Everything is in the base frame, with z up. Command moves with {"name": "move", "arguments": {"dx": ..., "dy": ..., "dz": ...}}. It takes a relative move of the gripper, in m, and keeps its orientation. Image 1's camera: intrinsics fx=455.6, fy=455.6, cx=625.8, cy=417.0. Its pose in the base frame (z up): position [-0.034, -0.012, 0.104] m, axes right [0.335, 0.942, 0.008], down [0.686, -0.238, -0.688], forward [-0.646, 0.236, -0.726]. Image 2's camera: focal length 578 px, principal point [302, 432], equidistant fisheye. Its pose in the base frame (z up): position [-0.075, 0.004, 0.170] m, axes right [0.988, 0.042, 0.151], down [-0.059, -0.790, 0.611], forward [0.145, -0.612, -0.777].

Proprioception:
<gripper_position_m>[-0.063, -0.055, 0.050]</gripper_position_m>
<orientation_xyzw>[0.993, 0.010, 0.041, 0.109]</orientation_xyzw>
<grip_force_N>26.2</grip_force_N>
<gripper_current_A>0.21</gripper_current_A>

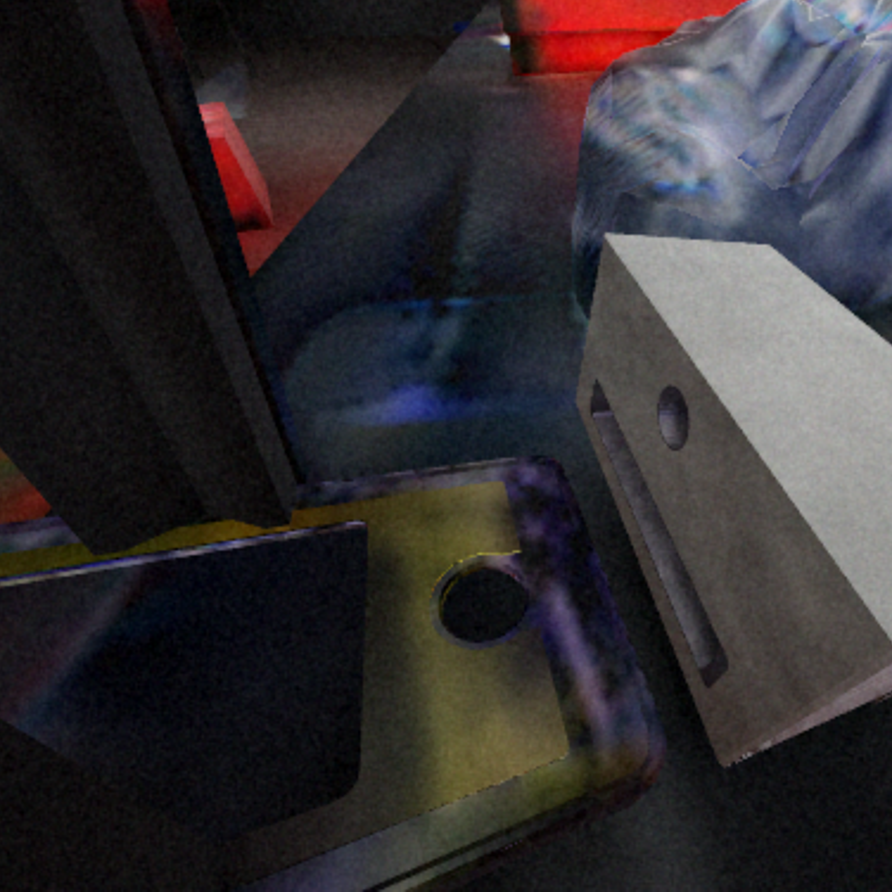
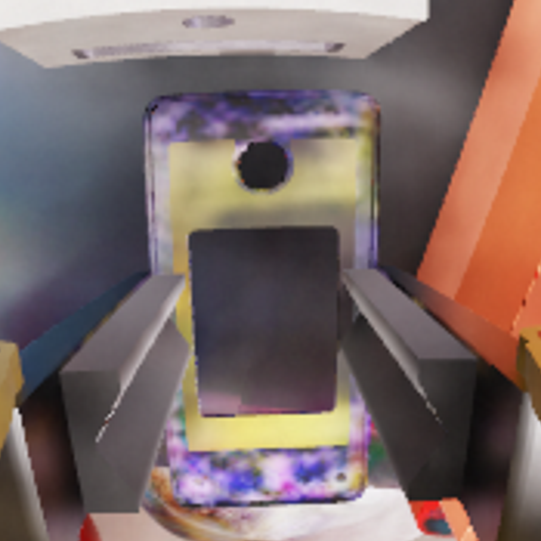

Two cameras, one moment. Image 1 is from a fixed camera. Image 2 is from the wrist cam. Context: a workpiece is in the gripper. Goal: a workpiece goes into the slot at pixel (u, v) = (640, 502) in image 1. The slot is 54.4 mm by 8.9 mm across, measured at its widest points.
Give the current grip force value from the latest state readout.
26.2 N

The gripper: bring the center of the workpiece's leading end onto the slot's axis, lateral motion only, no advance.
{"name": "move", "arguments": {"dx": -0.012, "dy": 0.000, "dz": 0.001}}
